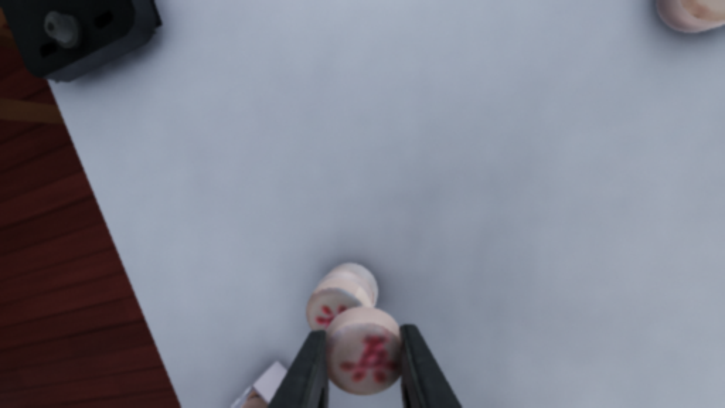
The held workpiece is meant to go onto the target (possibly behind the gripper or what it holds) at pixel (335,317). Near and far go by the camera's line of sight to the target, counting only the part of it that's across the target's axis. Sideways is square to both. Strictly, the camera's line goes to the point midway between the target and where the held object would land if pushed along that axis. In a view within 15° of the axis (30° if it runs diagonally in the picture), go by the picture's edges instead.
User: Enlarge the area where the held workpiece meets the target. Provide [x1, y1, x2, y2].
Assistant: [270, 198, 480, 408]
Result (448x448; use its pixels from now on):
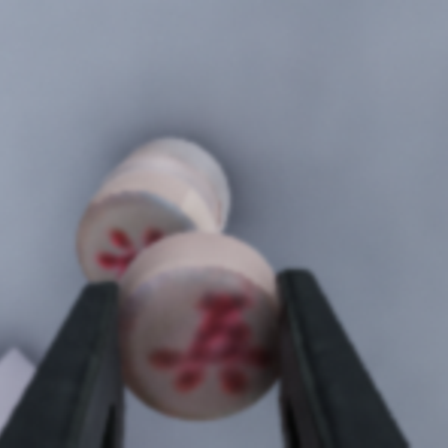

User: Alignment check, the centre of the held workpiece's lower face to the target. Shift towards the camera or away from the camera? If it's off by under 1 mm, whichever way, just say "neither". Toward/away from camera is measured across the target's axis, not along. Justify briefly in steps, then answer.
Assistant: Leading end at (199,303), target at (139,255)
Gap along the axis ≈ 15.2 mm
Pushed straight on, it lands at (214,251)
Its miss has a component of 35.7 px towards the camera
Scale that way ≈ 4.85 px/mm
Offset = 35.7 / 4.85 = 7.4 mm
So: away

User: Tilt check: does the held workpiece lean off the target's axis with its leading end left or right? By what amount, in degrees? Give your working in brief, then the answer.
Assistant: Leading end at (199,303)
10 mm back along its center line: (199,348)
If it were straight, that would be at (185,346)
The difference has a component of 13.1 px right
At about 7.19 px/mm, that's 13.1 / 7.19 = 1.8 mm
Its tail end leans asin(1.8 / 10) = 10° that way, so its leading end points left
So: 10 degrees left
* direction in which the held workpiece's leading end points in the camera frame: [0.00, -0.18, 0.98]
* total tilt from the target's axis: 11 degrees
